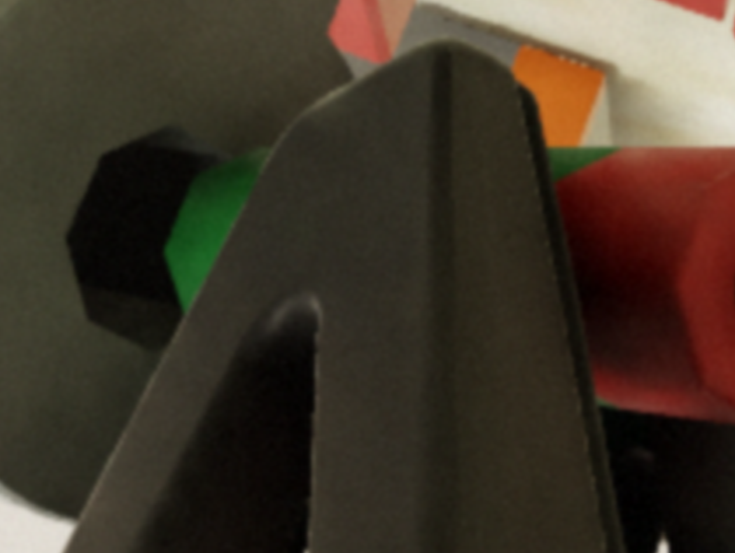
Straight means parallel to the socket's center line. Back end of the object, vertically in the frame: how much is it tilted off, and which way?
3°, up

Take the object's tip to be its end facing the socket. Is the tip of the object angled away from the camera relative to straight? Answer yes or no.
yes

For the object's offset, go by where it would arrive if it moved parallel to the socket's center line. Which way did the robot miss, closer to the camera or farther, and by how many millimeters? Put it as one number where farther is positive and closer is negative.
+6.3 mm

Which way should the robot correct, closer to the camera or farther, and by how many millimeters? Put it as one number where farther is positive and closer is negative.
-6.3 mm
